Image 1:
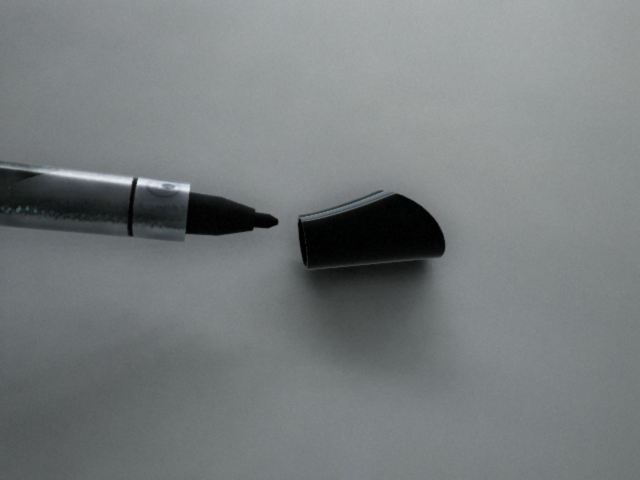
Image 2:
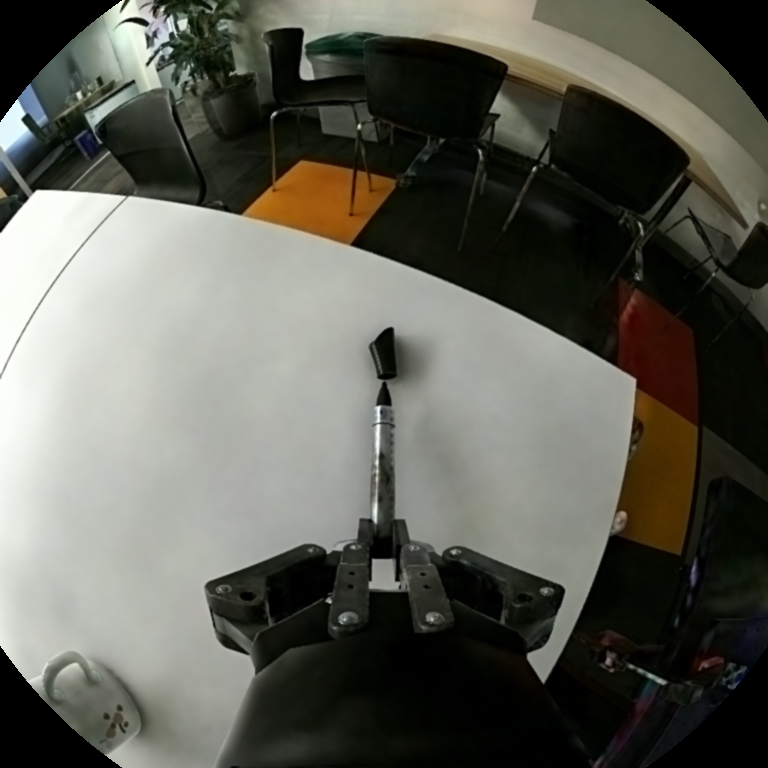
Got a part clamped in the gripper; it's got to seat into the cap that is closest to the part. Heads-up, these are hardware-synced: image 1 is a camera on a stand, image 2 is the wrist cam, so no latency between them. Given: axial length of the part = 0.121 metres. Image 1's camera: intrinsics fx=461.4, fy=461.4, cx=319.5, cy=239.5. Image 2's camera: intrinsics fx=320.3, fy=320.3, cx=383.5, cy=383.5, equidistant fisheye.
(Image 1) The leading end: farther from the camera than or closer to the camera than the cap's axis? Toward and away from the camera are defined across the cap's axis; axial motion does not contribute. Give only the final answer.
closer
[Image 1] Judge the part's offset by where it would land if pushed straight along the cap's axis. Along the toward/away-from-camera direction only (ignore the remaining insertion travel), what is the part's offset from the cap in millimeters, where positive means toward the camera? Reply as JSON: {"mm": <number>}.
{"mm": 4.2}
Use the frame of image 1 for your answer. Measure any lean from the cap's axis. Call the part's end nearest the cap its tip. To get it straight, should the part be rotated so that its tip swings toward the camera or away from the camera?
Toward the camera
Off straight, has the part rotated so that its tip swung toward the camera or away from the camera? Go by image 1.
Away from the camera
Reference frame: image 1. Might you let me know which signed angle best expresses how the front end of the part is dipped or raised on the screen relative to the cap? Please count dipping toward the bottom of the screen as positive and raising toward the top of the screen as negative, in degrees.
+13°
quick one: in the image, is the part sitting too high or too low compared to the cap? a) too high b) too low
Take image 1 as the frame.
a
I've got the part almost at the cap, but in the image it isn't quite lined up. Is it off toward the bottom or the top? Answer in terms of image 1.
top
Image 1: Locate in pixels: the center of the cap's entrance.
x=302, y=242
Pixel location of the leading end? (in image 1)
x=278, y=222
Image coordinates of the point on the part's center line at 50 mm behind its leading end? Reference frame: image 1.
x=75, y=201
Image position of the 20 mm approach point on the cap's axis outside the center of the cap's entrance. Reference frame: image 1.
x=231, y=252
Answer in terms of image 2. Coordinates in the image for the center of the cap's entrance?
x=387, y=376
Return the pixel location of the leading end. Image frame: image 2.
x=384, y=381
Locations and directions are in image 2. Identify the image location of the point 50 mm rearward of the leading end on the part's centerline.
x=383, y=446
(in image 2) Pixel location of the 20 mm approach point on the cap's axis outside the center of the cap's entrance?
x=390, y=401
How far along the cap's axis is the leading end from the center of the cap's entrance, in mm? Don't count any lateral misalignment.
6.2 mm
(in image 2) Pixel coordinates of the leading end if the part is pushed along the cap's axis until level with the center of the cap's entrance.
x=383, y=373
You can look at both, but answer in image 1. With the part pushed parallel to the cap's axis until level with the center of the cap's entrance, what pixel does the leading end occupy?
x=301, y=219
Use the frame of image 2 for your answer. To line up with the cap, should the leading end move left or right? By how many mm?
right, 2.8 mm
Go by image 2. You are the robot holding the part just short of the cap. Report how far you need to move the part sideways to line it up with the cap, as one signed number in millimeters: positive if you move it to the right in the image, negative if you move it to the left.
+2.8 mm
